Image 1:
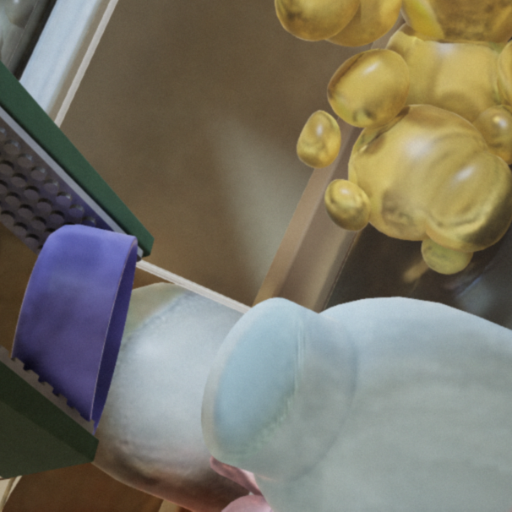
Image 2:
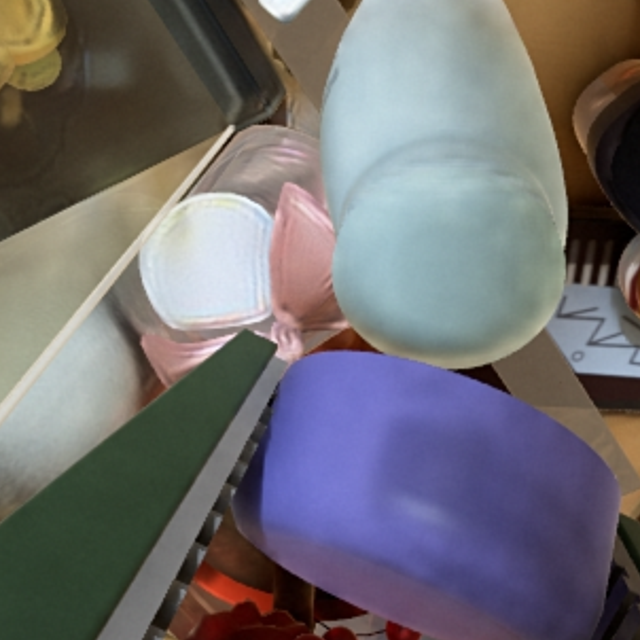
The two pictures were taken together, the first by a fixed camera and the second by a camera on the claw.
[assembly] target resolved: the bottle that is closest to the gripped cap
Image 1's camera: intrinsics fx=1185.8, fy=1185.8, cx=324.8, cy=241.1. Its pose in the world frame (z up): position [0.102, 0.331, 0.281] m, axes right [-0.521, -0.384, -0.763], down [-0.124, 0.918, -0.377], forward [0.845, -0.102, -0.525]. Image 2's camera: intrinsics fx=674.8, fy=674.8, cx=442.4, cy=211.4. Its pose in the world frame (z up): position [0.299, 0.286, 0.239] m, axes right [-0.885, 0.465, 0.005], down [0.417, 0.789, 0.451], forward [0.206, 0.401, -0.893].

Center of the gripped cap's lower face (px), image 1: (114, 337)
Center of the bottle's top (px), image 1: (251, 379)
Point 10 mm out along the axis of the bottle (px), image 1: (214, 364)
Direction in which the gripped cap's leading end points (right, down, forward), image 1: [0.97, 0.21, 0.08]
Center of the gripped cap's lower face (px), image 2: (444, 446)
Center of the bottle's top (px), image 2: (448, 277)
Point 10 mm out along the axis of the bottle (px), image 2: (449, 313)
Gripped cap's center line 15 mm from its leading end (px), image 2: (398, 577)
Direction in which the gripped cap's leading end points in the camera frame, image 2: [0.33, -0.73, 0.60]
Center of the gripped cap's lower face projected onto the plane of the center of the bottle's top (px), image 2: (442, 295)
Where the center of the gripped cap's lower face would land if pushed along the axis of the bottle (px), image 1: (242, 387)
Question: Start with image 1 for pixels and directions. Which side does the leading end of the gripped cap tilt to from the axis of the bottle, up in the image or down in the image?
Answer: Up
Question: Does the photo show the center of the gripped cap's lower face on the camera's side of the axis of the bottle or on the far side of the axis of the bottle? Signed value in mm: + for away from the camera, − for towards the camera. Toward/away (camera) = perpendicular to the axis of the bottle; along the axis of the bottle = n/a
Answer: +3
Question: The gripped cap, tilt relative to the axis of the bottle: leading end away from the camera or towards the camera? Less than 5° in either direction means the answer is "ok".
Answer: Towards
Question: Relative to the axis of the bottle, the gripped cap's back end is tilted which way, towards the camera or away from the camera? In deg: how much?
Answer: Away, 29°
